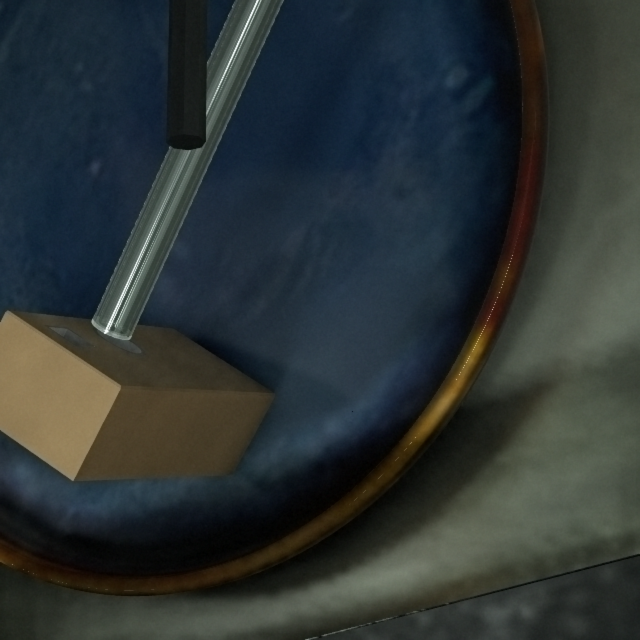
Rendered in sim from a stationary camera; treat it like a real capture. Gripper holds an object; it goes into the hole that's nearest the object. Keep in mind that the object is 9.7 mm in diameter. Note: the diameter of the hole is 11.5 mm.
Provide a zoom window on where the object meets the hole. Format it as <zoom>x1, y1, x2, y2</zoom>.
<zoom>20, 190, 210, 380</zoom>
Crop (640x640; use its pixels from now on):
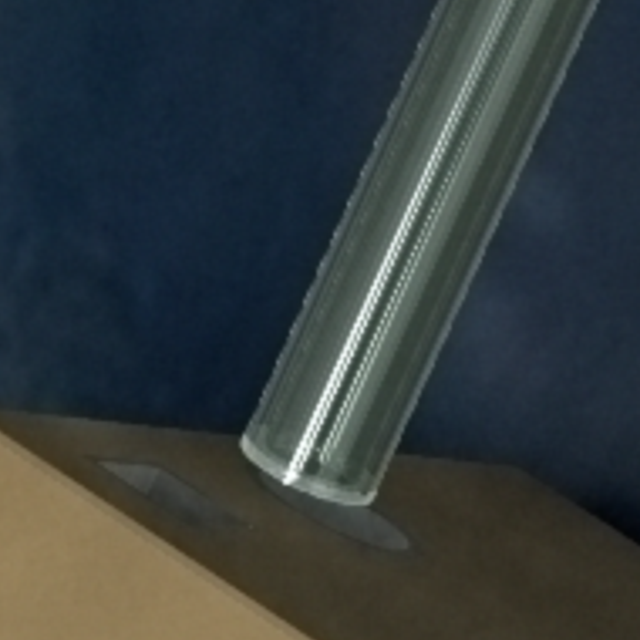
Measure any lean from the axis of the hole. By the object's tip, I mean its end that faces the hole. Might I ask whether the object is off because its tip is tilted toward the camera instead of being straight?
No
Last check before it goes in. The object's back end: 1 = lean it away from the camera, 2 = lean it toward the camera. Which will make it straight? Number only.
1
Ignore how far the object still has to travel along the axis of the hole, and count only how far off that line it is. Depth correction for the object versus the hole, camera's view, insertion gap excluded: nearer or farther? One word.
farther
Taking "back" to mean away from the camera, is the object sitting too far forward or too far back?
too far forward
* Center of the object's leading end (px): [306, 471]
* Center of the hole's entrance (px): [334, 509]
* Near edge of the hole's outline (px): [326, 525]
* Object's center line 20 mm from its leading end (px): [423, 211]
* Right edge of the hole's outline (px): [409, 547]
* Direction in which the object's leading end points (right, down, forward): [-0.42, 0.88, 0.23]
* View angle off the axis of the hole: 78°
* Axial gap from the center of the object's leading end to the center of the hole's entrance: 0.28 cm
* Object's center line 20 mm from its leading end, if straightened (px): [438, 214]
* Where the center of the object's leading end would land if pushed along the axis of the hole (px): [288, 506]
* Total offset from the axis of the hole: 0.66 cm
